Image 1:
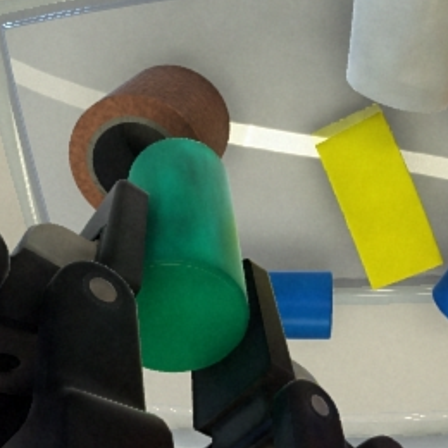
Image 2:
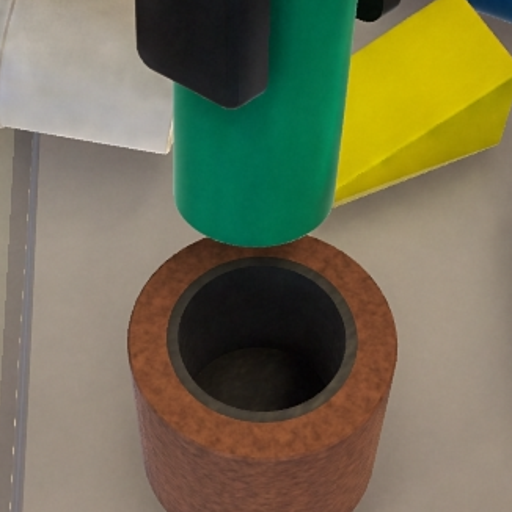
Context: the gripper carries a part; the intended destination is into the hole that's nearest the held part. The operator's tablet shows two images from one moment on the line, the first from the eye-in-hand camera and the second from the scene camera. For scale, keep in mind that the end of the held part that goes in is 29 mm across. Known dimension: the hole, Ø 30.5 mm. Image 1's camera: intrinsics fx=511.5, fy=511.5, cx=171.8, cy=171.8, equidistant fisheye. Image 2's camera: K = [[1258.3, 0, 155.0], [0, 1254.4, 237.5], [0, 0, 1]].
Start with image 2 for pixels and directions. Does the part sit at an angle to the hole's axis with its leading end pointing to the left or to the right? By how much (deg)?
1 degree left
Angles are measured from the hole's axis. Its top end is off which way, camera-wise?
Away from the camera.
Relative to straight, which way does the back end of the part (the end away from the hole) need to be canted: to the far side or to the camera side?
Camera side
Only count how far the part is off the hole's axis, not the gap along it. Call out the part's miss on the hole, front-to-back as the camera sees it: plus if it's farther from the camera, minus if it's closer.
+19 mm
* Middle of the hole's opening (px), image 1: (135, 166)
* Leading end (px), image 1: (178, 183)
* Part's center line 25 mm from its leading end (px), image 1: (178, 227)
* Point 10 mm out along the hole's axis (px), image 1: (125, 178)
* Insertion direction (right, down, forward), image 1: [0.26, -0.39, 0.88]
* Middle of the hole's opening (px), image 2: (261, 335)
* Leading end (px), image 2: (253, 196)
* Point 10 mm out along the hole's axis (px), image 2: (262, 307)
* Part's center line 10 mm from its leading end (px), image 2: (255, 152)
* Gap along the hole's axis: 17 mm
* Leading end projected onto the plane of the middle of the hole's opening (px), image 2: (252, 248)
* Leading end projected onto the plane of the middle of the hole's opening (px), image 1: (191, 161)
